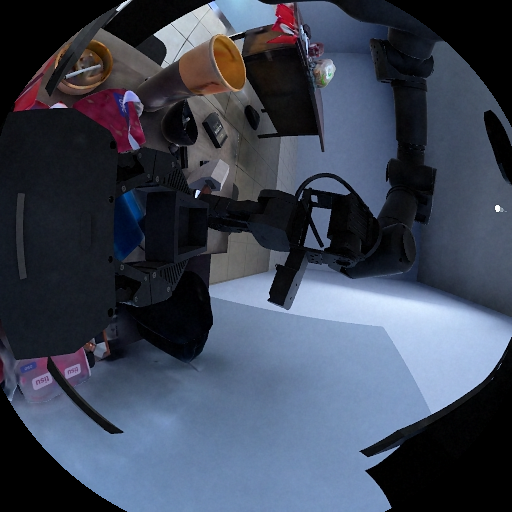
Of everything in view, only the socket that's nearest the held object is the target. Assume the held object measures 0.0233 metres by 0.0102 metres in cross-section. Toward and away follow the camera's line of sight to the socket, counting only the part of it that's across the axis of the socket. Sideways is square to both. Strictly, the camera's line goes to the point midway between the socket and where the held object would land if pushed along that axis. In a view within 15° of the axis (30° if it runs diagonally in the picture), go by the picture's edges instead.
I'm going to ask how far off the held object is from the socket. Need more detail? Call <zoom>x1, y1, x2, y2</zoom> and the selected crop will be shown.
<zoom>160, 120, 260, 220</zoom>
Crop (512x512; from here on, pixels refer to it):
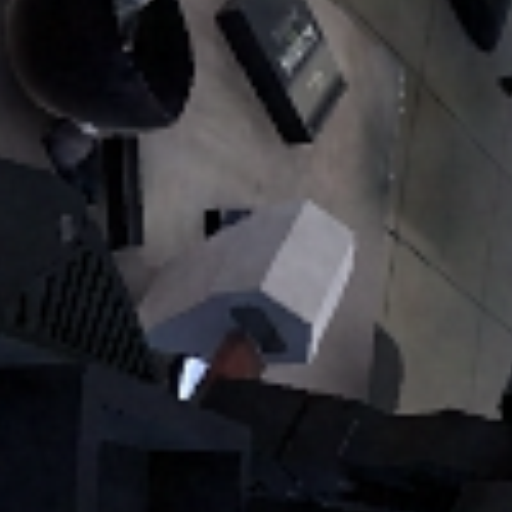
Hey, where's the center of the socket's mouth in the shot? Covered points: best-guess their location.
(258, 330)
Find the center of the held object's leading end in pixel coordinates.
(250, 345)
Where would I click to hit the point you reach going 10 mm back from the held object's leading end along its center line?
(238, 365)
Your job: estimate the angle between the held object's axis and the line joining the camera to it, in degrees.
61
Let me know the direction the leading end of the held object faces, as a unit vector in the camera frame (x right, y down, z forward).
[0.35, -0.89, 0.28]
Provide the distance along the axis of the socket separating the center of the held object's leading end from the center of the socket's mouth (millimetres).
7.7
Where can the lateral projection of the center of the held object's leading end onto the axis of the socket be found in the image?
(251, 345)
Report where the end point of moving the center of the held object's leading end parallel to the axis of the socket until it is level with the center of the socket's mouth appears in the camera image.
(258, 330)
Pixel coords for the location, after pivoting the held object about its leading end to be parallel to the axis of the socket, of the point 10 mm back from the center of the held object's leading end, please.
(241, 365)
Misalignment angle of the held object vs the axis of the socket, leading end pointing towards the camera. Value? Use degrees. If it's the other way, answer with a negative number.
5
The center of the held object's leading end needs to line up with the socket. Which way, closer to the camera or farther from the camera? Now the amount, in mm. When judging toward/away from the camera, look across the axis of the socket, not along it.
Unclear from this view: somewhere between 5.0 mm closer and 10.0 mm farther. A closer look or another angle would help.
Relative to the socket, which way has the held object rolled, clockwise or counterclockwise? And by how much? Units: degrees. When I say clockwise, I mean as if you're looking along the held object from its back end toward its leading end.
Can't tell exactly from this view: somewhere between 23° clockwise and 12° counterclockwise. I'd look again from closer, or from another side.
